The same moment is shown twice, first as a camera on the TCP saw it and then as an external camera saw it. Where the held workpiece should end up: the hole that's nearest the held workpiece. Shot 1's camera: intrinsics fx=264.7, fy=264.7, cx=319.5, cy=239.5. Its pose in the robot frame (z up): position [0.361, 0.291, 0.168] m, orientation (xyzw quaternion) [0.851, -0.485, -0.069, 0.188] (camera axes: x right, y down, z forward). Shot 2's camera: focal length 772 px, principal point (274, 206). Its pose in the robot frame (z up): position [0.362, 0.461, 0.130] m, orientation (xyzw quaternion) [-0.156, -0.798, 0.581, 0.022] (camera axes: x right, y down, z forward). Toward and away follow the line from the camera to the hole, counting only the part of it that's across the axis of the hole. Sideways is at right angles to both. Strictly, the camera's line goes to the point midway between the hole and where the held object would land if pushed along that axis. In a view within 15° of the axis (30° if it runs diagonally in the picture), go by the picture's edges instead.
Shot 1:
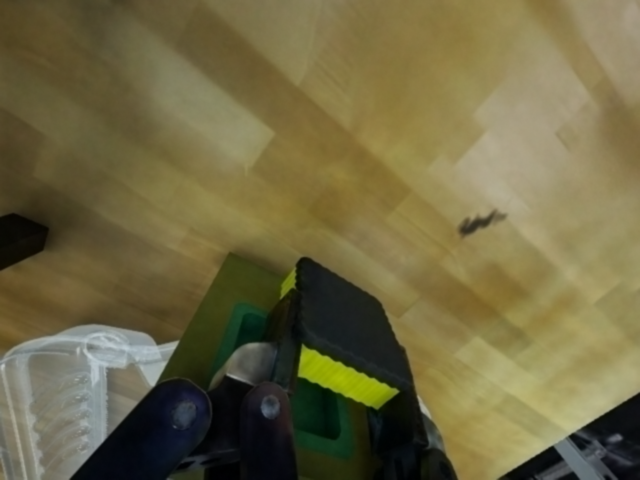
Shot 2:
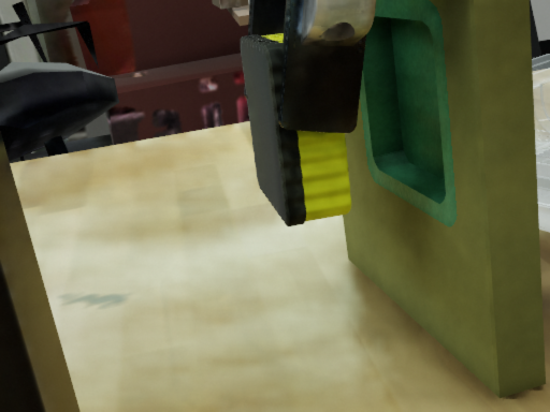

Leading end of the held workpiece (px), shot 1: (325, 339)
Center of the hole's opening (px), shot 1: (287, 367)
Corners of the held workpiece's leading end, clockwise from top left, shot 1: (280, 281), (357, 323), (383, 414), (270, 367)
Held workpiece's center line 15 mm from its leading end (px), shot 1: (346, 317)
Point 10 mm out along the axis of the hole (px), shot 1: (297, 352)
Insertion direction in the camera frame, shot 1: [-0.52, 0.80, 0.30]
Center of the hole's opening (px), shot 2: (398, 104)
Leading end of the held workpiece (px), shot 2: (323, 117)
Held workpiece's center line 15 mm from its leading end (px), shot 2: (275, 124)
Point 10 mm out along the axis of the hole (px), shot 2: (368, 111)
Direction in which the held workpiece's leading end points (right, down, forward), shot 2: [0.97, -0.17, 0.15]
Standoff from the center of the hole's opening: 22.0 mm
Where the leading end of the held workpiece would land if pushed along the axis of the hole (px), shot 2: (388, 103)
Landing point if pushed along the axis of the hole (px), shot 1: (301, 371)
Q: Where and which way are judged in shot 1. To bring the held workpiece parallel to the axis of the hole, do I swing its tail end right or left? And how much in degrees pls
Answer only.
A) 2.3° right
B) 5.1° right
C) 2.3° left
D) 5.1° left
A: D
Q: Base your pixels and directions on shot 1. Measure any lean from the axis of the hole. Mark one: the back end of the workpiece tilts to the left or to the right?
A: right
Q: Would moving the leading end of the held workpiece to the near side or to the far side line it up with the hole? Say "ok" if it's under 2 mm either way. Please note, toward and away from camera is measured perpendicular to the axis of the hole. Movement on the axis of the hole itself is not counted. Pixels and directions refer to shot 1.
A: Near side
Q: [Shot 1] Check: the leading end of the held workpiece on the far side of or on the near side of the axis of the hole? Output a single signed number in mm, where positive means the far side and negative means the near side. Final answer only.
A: 4.2
